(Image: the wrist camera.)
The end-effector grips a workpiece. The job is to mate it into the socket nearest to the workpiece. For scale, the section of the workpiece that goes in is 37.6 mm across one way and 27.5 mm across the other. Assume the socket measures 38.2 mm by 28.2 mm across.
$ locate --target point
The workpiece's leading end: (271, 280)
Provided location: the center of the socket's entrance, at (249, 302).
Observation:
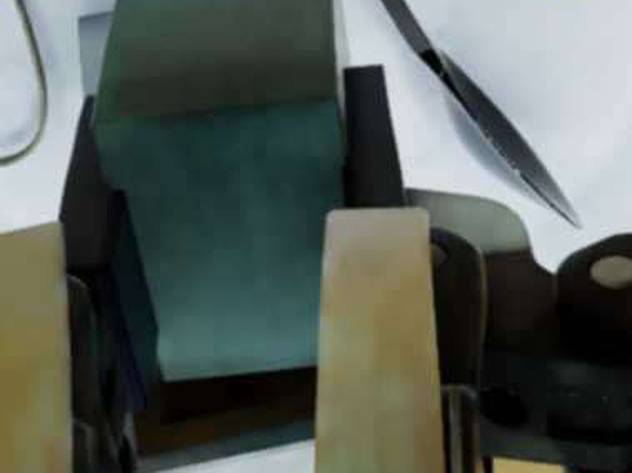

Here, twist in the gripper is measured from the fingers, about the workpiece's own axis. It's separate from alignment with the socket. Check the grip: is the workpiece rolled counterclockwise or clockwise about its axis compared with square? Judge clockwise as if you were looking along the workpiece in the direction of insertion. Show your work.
Across its leading end, its midline runs from (172, 291) to (371, 270)
Square in the fingers, that would run from (172, 293) to (371, 268)
So it's rolled about 2° clockwise
Answer: clockwise
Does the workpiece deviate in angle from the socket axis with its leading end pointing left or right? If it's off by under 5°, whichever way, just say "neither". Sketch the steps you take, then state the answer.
Leading end at (271, 280)
30 mm back along its center line: (234, 95)
If it were straight, that would be at (239, 101)
The difference has a component of 3.6 px left
At about 8.19 px/mm, that's 3.6 / 8.19 = 0.4 mm
Its rear end leans asin(0.4 / 30) = 1° that way, so its leading end points right
Answer: neither
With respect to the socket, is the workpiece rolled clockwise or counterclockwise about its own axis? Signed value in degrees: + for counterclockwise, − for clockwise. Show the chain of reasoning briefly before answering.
Across its leading end, its midline runs from (172, 291) to (371, 270)
Matched to the socket, that would run from (172, 301) to (369, 260)
So it's rolled about 10° clockwise
Answer: -10
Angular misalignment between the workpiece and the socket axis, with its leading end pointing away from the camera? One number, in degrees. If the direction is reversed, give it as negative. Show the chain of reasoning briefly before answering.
If it were straight, the workpiece would be seen about 48° from end-on
It's seen about 51° from end-on
Its rear end leans 51 - 48 = 3° away from the camera, so its leading end points towards the camera
Answer: -3
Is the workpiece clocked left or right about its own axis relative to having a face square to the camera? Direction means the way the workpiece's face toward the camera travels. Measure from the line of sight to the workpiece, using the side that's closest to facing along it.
left
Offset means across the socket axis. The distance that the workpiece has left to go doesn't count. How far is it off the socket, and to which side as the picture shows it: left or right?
3.5 mm to the right
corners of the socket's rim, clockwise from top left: (137, 234), (327, 197), (378, 379), (158, 425)
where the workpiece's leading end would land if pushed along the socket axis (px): (274, 297)
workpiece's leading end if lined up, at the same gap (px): (246, 285)
